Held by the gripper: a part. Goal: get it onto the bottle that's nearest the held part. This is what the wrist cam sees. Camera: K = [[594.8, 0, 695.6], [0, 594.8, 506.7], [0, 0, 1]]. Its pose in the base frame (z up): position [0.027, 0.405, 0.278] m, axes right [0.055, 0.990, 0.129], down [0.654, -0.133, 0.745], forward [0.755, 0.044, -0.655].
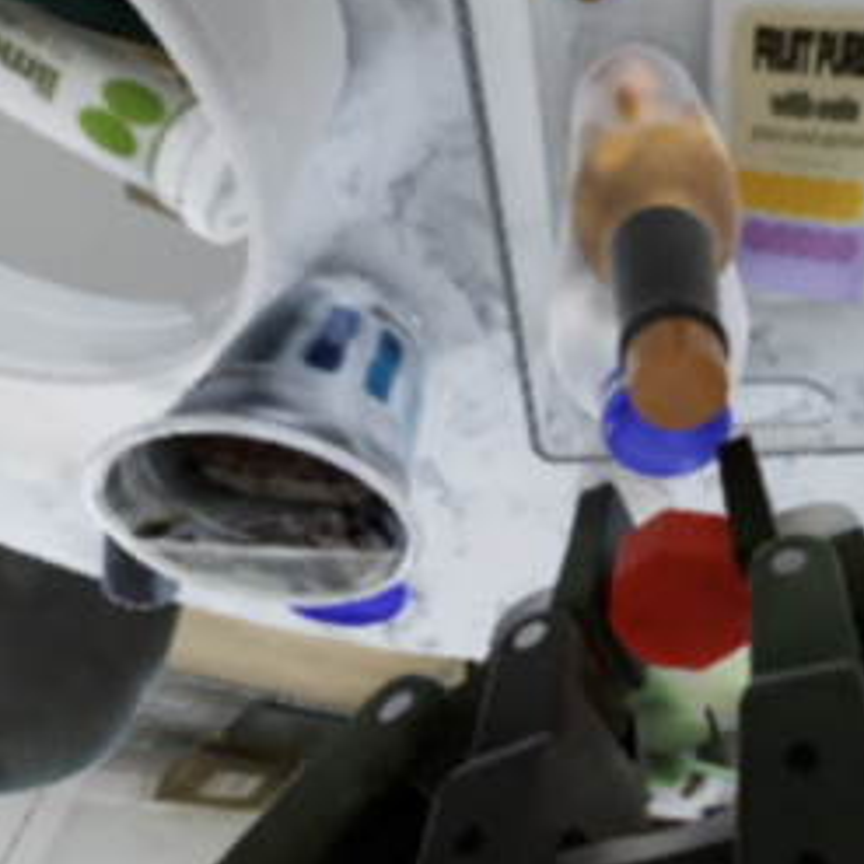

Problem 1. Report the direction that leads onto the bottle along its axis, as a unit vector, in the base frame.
[0.00, 0.00, -1.00]

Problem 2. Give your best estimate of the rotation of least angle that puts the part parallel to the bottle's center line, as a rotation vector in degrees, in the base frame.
[-6, 23, 0]

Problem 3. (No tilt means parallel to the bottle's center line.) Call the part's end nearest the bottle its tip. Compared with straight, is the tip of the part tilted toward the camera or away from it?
The tip is tilted 23° away from the camera.

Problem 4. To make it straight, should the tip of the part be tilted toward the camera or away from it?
The tip should be tilted 23° toward the camera.

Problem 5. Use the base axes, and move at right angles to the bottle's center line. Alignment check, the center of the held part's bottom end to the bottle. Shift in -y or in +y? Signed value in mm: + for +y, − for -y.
3.6

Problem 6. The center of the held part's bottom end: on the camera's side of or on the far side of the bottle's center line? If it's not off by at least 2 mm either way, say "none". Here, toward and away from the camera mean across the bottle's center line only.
Far side

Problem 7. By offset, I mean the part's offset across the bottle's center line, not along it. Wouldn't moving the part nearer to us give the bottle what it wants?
Yes

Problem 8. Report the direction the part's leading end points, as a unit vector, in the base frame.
[0.39, 0.10, -0.92]

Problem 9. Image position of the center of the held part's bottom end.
(685, 568)

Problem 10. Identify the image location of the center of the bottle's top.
(679, 392)

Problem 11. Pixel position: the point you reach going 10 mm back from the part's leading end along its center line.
(684, 602)

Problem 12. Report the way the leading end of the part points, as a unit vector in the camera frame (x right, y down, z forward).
[0.01, -0.44, 0.90]

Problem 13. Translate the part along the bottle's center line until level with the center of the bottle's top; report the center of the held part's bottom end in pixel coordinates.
(666, 436)
